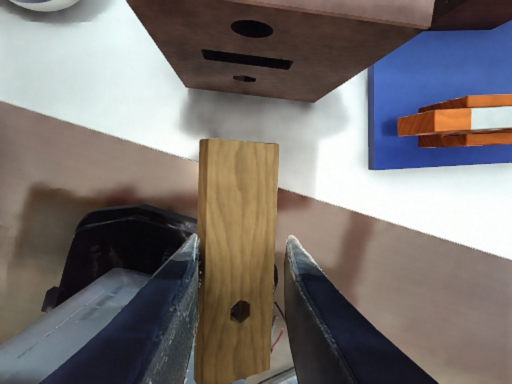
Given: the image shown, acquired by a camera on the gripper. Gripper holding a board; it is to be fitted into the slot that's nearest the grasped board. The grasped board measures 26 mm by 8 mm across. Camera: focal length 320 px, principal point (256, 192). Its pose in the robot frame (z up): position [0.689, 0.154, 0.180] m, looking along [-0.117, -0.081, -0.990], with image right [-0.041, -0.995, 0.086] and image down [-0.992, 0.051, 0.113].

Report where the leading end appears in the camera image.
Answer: (240, 141)

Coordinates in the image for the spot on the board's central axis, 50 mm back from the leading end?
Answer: (235, 290)

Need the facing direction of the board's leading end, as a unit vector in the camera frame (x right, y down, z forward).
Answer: [0.04, -1.00, -0.07]

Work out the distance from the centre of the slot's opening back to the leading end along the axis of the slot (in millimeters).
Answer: 25.7 mm

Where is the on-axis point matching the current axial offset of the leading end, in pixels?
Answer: (239, 141)

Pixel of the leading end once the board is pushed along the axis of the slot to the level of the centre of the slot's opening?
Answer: (248, 60)

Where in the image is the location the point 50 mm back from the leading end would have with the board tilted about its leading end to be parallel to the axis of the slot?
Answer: (226, 287)

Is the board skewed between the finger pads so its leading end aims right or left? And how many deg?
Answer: 0°

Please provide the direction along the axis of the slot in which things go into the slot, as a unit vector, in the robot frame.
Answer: [0.99, -0.14, 0.00]

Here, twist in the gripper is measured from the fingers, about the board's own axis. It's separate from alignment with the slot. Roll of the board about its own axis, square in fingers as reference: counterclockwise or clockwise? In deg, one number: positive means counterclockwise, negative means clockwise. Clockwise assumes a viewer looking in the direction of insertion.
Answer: -27

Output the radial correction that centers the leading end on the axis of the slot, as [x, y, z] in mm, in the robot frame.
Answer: [0.1, 0.4, 0.3]

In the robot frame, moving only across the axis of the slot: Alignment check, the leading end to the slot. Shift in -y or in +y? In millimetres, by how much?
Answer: +y, 0.4 mm

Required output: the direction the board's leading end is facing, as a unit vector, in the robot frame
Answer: [1.00, -0.08, -0.04]

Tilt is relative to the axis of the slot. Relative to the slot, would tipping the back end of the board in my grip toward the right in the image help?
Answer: No

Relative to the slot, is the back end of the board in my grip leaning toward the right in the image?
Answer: Yes

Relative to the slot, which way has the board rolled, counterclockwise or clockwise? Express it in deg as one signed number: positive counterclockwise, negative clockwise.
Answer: -26

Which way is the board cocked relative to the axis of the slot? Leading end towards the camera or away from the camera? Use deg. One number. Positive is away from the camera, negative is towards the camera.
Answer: 2

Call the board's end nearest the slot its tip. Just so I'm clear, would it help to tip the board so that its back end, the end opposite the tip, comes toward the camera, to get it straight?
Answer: No
